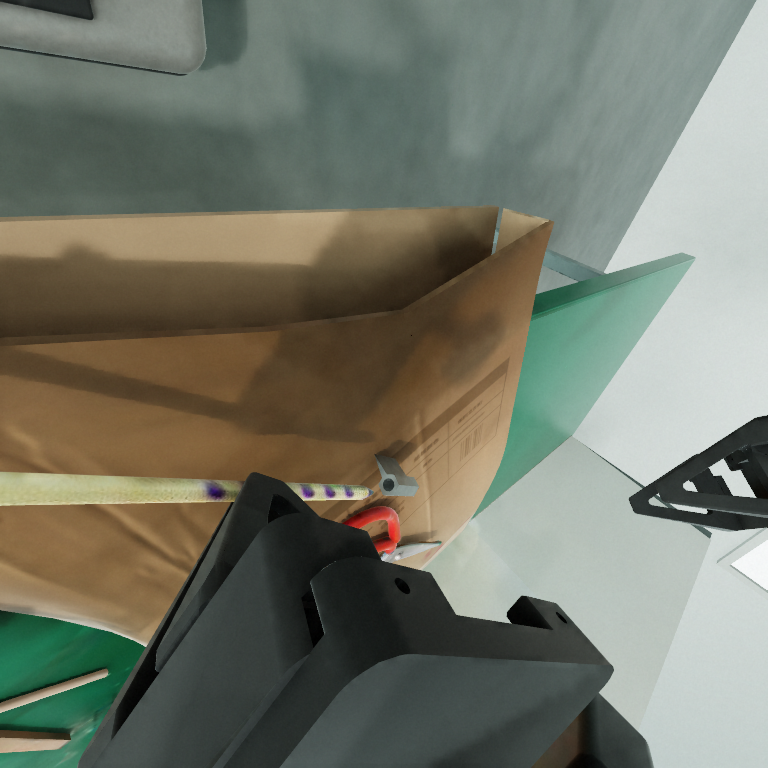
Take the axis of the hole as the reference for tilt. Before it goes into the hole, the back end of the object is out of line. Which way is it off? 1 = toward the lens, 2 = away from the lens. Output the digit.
2

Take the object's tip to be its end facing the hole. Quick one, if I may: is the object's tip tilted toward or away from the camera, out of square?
Toward

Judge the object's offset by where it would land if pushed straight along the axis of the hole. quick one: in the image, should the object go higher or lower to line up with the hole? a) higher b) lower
a

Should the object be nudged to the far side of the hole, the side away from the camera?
Yes

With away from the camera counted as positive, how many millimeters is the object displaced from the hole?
-4.7 mm
